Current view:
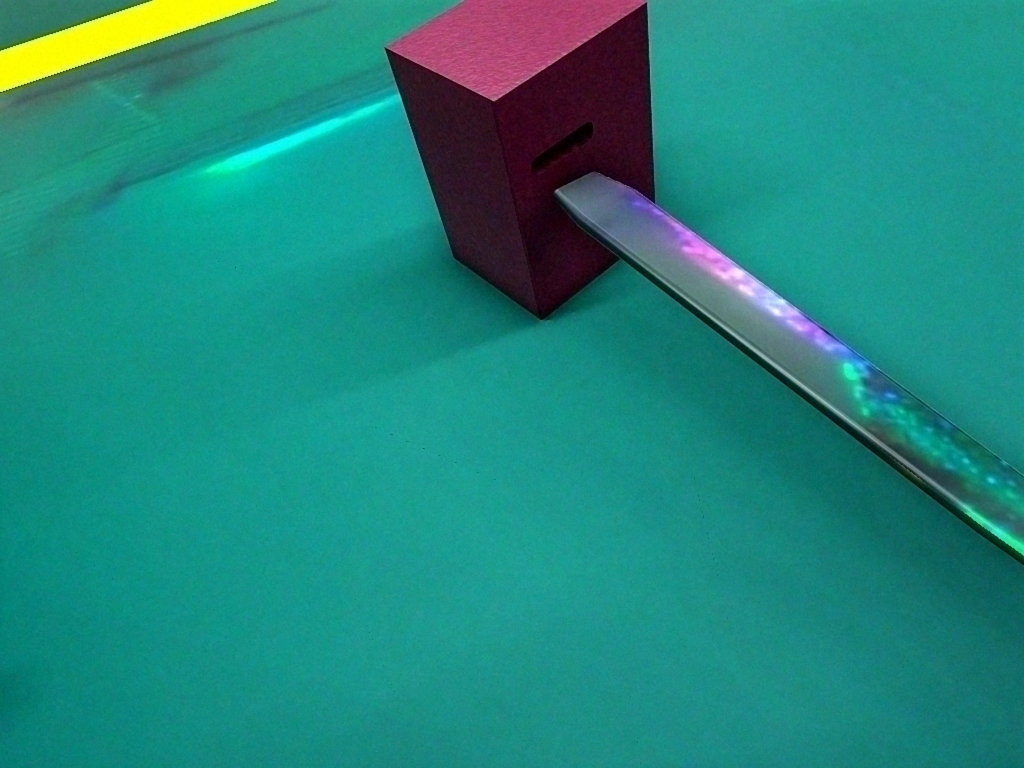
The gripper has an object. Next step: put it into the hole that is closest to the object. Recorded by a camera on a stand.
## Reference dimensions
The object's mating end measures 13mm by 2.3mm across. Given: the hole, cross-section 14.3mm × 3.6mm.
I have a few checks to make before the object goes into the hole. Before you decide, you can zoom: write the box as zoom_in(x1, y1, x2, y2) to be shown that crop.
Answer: zoom_in(400, 0, 820, 420)
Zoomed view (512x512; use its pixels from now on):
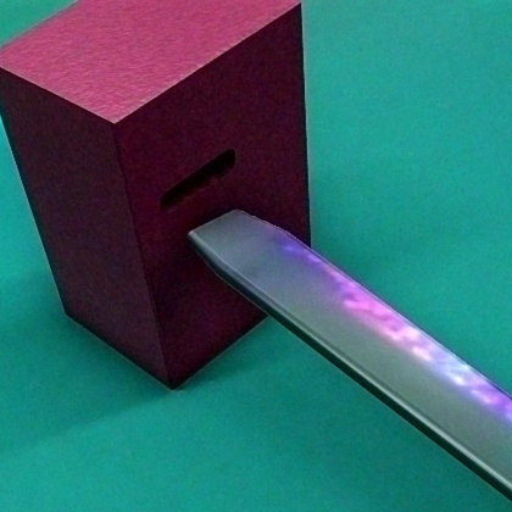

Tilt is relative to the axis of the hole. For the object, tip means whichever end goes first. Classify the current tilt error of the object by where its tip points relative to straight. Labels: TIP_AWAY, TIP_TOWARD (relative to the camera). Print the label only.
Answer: TIP_TOWARD

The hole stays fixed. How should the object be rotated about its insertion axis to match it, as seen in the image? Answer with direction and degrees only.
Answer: counterclockwise 9 degrees

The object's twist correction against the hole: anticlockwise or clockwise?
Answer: The twist correction is anticlockwise.

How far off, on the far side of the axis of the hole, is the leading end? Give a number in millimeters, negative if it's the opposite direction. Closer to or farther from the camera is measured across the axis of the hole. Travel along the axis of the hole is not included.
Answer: 3.7

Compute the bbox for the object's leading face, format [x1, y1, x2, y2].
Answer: [184, 208, 240, 241]

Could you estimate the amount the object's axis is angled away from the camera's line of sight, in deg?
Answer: 55

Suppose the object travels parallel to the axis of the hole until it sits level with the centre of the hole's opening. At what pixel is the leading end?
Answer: x=199, y=217

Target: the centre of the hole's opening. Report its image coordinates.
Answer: x=198, y=181

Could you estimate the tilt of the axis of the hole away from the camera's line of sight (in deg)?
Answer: 50

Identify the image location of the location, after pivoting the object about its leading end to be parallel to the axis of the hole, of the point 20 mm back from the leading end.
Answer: x=320, y=282

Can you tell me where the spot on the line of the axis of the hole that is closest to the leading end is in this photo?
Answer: x=212, y=188

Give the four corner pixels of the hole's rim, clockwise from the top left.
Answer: x=158, y=197, x=233, y=144, x=236, y=167, x=162, y=219
